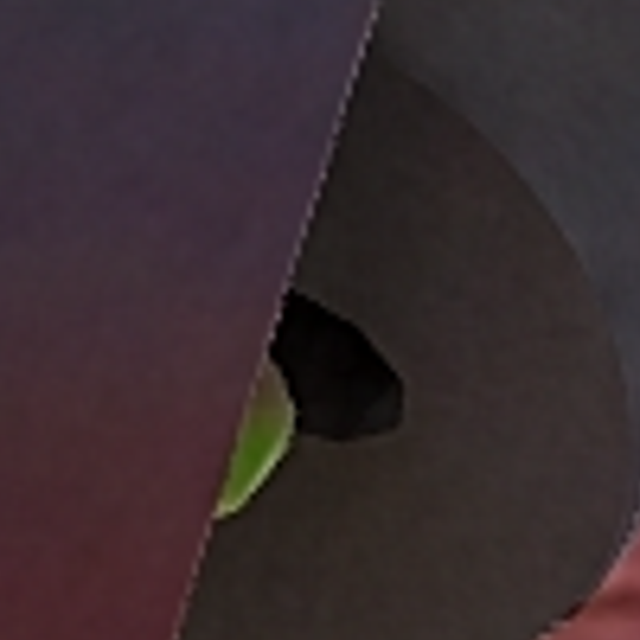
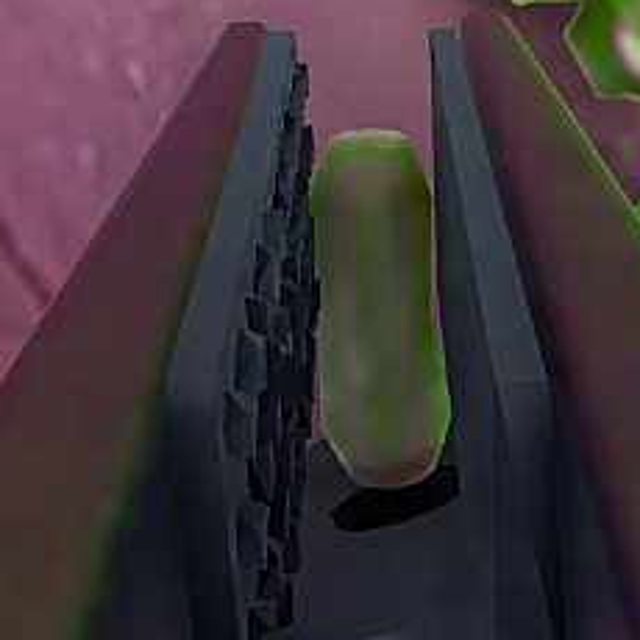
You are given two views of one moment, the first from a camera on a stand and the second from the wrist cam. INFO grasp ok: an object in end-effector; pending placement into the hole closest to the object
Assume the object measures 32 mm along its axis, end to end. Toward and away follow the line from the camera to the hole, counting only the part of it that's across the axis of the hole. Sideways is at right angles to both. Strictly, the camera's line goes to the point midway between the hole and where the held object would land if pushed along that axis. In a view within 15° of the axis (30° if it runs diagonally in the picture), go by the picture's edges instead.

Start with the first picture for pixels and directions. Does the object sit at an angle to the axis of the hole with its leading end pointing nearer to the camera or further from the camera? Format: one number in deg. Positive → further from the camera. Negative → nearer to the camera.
2
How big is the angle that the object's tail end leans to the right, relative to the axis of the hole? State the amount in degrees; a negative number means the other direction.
-16
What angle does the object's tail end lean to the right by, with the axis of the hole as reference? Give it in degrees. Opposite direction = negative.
-16
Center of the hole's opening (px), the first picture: (264,350)
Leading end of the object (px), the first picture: (227,389)
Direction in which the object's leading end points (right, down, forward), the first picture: [0.72, -0.36, 0.60]
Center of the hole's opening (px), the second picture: (400,497)
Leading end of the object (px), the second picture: (391,466)
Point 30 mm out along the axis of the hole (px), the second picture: (281,194)
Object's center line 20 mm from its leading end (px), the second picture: (367,269)
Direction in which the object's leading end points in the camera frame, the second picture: [0.13, 0.94, 0.31]
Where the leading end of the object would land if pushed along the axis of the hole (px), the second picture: (402,494)
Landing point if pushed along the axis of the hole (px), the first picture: (259,354)
